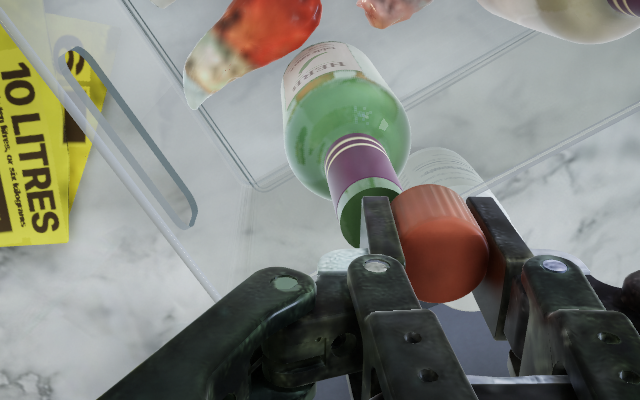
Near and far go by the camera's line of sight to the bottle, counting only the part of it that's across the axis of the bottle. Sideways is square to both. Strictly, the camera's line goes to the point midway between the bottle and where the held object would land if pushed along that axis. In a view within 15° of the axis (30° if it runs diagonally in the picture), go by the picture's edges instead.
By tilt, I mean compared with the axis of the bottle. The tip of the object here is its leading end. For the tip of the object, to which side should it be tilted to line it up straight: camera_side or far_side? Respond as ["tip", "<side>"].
["tip", "camera_side"]

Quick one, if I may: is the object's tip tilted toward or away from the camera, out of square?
Away

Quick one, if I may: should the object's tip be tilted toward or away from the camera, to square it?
Toward

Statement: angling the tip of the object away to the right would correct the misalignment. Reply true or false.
false

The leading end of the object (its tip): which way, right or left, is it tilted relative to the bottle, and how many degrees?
Right, 3°

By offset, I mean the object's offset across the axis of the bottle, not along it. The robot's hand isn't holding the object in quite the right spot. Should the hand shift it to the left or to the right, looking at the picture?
It should shift it to the left.
